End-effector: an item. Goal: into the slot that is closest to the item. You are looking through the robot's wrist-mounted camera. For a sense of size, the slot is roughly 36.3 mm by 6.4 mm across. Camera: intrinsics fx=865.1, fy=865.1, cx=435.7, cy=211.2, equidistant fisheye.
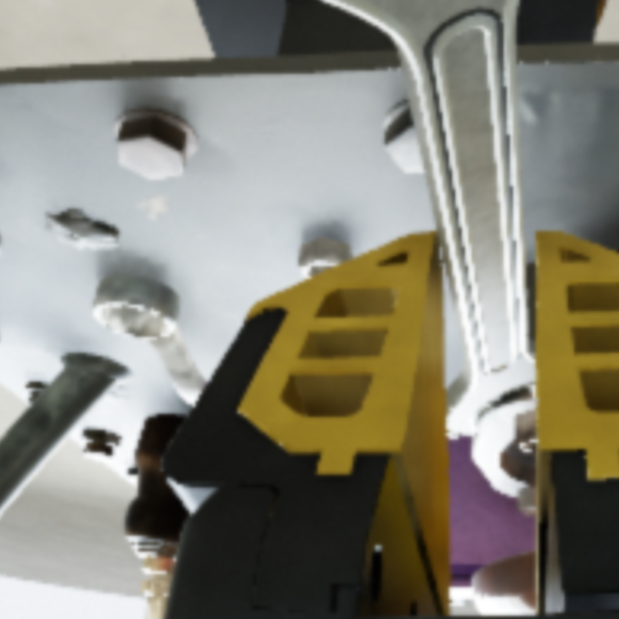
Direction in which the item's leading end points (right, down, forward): [0.11, 0.49, 0.86]
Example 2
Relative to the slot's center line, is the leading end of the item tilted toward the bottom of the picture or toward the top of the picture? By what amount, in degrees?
Up, 3 degrees
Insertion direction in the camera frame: [0.08, 0.55, 0.83]
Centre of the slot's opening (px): (487, 571)
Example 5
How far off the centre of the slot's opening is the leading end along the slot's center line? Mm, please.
Hard to tell when looking along the axis: probably 132 to 169 mm. A look from the side would help.
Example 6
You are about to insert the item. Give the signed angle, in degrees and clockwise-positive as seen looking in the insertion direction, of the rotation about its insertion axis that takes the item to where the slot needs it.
+27°
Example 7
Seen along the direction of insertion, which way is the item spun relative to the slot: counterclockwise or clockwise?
It's spun counterclockwise.
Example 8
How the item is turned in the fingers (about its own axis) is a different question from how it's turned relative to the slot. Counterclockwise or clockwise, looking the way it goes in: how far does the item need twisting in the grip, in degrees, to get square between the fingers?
clockwise, 27 degrees
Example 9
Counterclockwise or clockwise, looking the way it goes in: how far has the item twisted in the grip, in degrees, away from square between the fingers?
counterclockwise, 27 degrees
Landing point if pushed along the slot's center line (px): (505, 526)
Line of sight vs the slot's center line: 9 degrees
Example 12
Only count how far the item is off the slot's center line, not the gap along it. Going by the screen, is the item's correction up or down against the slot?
The correction is down on the screen.
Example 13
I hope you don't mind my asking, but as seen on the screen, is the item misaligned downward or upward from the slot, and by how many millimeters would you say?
Upward, 18.9 mm
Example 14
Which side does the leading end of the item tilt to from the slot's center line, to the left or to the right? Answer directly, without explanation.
Right
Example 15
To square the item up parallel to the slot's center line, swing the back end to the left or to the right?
Right
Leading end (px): (503, 408)
